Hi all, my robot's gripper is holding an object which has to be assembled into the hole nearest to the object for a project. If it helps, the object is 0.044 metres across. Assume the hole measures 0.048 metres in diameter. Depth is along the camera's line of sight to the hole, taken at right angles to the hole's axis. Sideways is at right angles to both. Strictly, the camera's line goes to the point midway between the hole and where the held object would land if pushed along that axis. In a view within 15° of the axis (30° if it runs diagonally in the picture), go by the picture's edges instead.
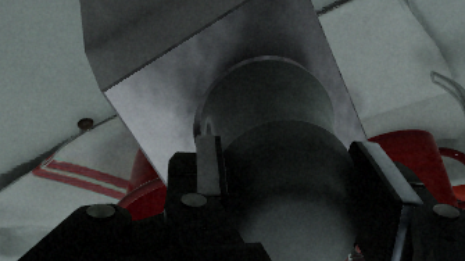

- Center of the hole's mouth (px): (259, 121)
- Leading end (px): (266, 122)
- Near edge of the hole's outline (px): (218, 76)
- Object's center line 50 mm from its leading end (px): (286, 197)
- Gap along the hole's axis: 9 mm
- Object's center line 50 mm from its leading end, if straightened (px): (337, 200)
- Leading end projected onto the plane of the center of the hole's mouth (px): (256, 111)

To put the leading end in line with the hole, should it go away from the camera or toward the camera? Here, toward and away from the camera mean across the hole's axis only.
Away

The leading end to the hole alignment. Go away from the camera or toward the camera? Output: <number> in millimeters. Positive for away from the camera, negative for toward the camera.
4

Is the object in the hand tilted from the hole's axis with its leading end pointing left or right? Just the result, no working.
Right

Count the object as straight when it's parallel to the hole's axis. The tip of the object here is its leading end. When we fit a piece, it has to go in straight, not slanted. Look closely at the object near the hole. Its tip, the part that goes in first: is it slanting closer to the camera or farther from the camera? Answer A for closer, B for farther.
B
